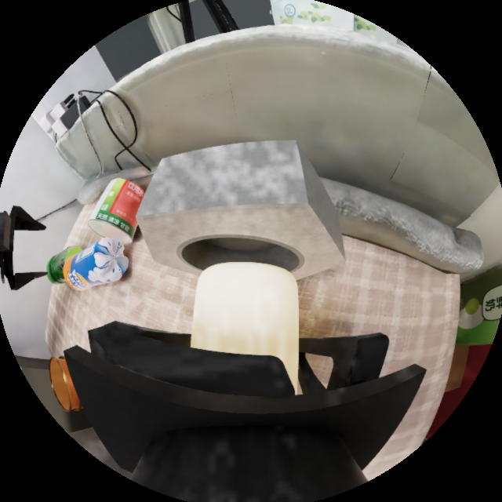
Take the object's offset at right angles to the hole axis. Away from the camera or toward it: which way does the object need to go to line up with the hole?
toward
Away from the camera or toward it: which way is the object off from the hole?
away
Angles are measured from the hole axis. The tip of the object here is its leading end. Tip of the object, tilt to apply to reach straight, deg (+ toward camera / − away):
2°
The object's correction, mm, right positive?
-6 mm
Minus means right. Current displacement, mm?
-6 mm
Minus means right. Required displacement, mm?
6 mm
